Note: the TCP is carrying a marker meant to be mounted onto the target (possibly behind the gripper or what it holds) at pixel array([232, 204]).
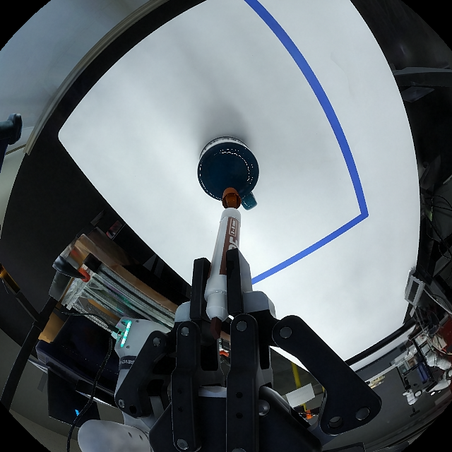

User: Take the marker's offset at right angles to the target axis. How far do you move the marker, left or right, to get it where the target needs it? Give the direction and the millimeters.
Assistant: 2.4 mm right
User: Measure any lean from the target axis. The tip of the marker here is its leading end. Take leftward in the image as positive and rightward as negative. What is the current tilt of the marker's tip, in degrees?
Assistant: -7.6°
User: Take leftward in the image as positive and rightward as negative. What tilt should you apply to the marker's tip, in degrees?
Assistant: 7.6°
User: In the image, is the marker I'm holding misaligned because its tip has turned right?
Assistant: Yes
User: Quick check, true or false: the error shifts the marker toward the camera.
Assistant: False
